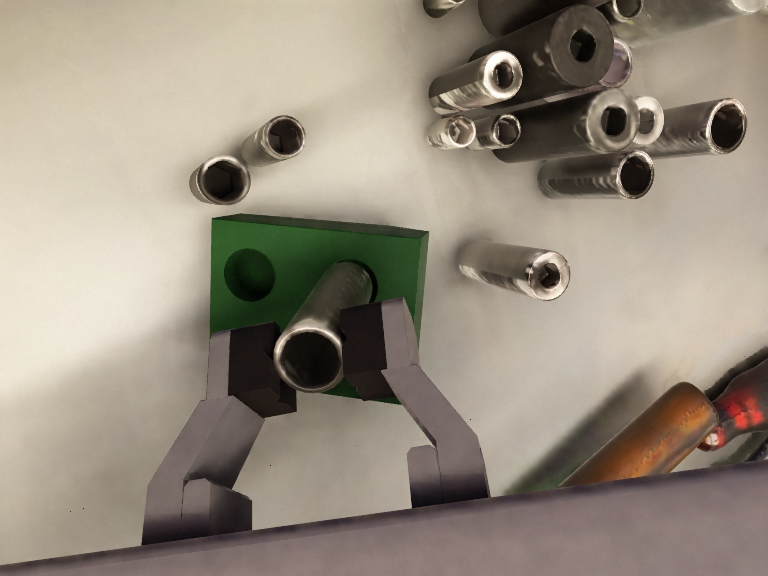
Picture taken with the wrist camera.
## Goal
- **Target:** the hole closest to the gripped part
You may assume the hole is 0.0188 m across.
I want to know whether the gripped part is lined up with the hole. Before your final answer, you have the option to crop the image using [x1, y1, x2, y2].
[240, 190, 410, 360]
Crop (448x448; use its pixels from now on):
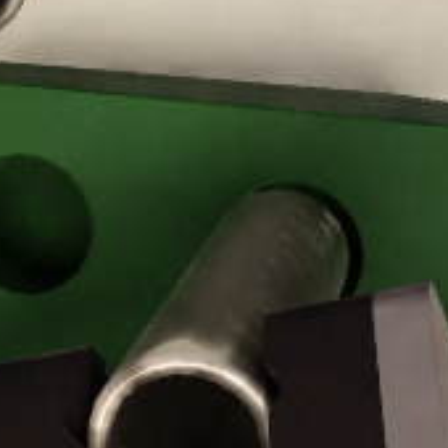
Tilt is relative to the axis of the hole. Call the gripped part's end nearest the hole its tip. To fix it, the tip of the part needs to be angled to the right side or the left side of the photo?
It needs to be angled to the right side.
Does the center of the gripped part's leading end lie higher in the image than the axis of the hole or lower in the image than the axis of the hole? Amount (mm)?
1.9 mm higher
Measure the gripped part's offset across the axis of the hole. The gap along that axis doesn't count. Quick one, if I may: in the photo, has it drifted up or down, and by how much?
Up, 1.9 mm
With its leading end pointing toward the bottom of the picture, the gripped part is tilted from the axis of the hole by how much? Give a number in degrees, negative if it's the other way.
-4
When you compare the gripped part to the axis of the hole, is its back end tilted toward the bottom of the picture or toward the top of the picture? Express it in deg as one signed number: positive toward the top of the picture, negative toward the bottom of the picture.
-4
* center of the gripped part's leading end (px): (281, 255)
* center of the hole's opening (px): (291, 254)
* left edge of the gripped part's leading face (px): (212, 254)
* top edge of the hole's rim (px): (290, 181)
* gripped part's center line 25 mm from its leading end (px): (251, 315)
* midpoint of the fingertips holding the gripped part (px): (198, 343)
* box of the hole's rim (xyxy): [220, 181, 363, 326]
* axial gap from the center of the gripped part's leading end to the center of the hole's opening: 10.2 mm
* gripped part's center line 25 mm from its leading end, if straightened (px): (223, 298)
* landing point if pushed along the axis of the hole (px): (300, 240)
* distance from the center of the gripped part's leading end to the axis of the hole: 2.2 mm
